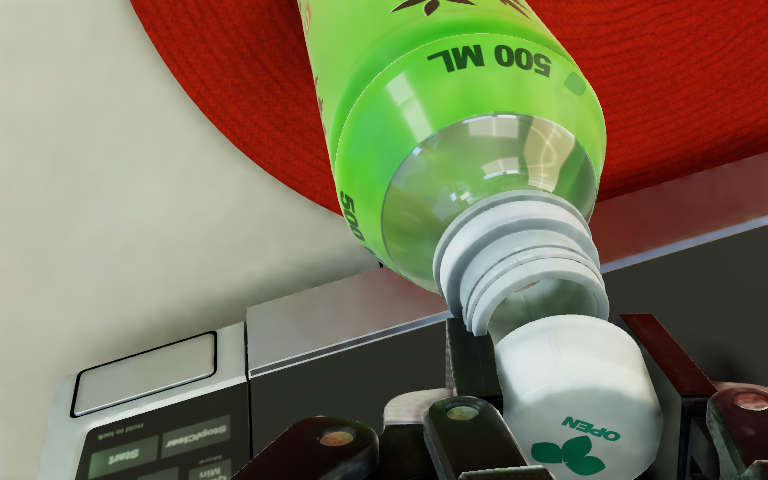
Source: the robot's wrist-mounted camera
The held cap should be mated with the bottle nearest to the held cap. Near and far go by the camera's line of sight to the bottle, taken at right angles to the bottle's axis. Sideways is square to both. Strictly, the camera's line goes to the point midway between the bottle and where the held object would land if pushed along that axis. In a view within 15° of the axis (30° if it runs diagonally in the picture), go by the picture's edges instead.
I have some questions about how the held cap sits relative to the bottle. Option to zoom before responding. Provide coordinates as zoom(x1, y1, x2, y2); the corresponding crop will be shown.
zoom(450, 220, 710, 480)
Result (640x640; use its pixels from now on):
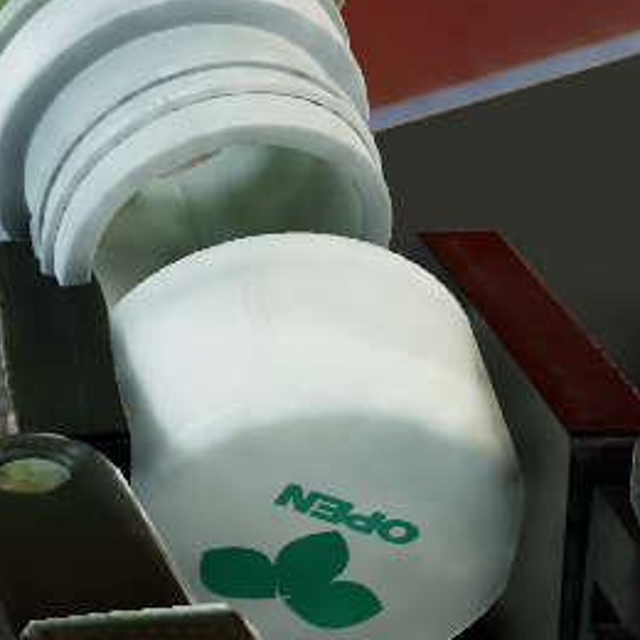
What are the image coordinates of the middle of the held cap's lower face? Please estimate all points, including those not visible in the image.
[271, 377]
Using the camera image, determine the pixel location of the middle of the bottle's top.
[228, 258]
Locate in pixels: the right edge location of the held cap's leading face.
[468, 317]
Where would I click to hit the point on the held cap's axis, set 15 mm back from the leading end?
[309, 530]
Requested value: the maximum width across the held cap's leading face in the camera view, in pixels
404 px
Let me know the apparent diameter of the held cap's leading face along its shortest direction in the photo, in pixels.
286 px
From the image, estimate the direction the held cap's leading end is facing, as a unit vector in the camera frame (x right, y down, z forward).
[0.00, -0.58, 0.82]
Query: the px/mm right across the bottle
13.6
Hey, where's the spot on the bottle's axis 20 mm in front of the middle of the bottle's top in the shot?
[317, 456]
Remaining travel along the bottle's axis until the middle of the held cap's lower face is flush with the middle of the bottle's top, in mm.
5 mm
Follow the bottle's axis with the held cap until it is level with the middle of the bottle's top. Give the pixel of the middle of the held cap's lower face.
[251, 331]
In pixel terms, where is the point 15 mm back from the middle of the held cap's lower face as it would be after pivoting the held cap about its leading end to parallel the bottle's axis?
[339, 531]
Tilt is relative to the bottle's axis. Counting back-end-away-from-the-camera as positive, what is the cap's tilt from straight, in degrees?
-4.4 degrees
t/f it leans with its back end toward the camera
true
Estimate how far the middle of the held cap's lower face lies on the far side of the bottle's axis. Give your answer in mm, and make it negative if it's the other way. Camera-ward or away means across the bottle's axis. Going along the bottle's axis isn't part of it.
8
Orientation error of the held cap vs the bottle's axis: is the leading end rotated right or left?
right
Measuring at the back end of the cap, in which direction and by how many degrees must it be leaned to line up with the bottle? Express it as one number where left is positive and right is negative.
-7.2°
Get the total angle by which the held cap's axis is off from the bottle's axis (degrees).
8.4°
